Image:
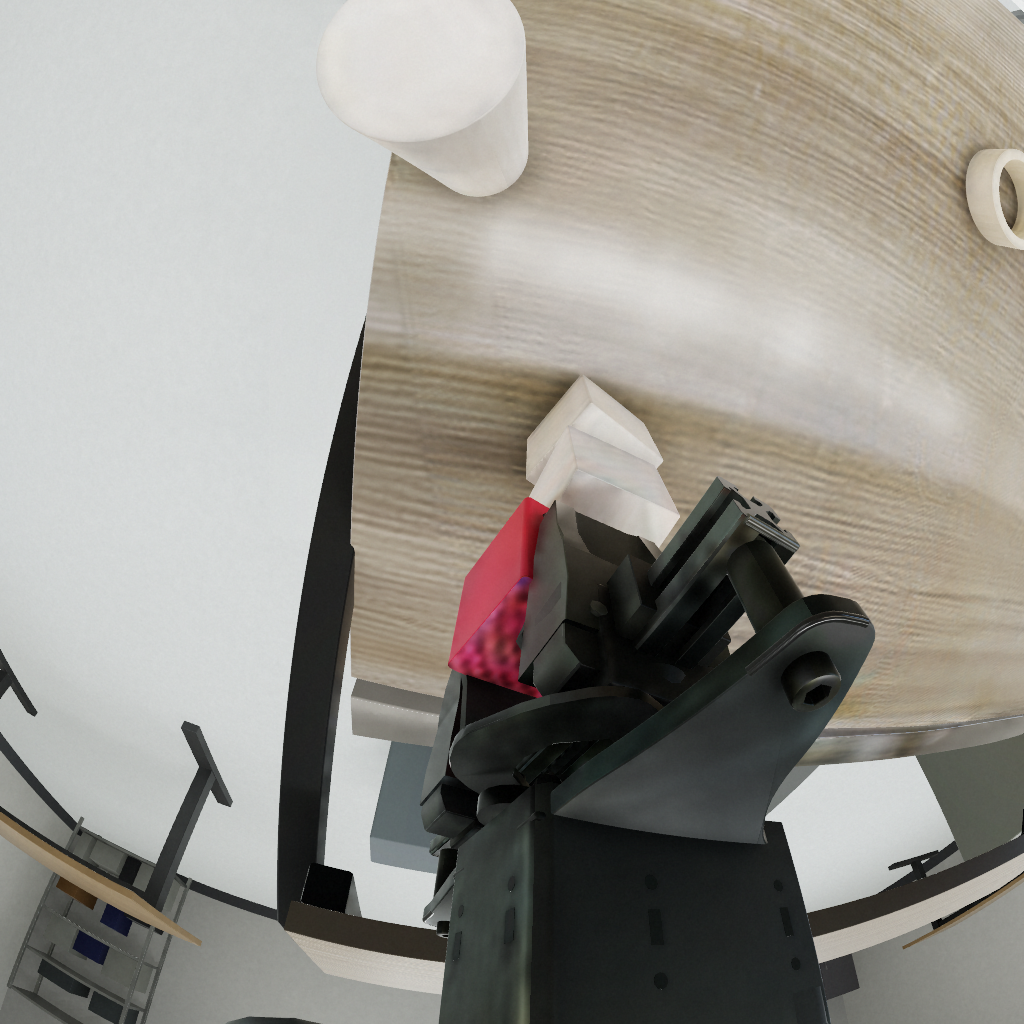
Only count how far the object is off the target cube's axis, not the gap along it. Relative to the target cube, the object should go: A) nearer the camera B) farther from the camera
A
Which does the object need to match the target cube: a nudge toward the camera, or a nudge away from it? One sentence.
It needs a nudge toward the camera.
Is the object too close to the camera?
No.
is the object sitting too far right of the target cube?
no
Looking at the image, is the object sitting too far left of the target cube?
Yes
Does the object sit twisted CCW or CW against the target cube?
It sits twisted 8.4° CW.
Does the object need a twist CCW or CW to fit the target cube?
It needs an 8.4° twist CCW.
